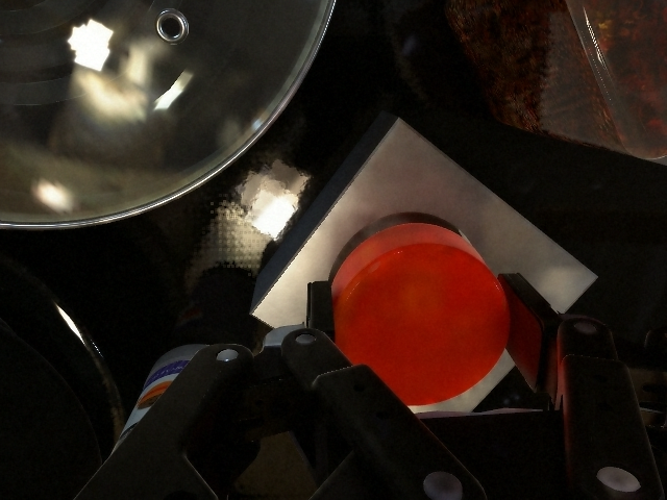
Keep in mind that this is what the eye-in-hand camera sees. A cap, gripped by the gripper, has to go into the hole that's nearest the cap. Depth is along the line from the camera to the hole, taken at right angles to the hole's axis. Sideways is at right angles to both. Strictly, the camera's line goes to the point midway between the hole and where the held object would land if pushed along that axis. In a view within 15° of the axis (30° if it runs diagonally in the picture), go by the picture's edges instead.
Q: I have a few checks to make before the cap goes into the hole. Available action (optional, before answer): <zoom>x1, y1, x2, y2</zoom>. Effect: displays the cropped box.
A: <zoom>290, 120, 590, 420</zoom>
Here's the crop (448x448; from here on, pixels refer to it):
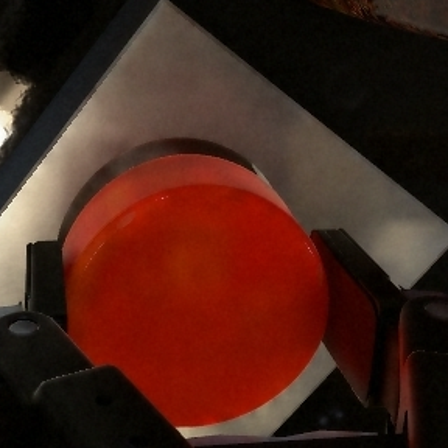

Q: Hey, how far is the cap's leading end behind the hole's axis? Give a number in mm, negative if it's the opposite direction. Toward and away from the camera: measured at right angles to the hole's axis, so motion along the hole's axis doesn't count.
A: -0.6

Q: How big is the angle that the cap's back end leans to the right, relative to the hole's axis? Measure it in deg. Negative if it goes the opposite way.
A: -2

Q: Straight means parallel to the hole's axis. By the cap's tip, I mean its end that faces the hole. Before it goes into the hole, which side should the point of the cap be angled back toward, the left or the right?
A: It should be angled back toward the left.

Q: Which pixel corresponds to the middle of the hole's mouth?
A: (170, 250)

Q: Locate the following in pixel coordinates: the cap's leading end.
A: (178, 270)

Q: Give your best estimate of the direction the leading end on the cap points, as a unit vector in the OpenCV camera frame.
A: [-0.03, -0.32, 0.95]

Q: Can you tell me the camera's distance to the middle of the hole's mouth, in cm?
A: 19.3 cm

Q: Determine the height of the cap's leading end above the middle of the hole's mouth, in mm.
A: 12.9 mm
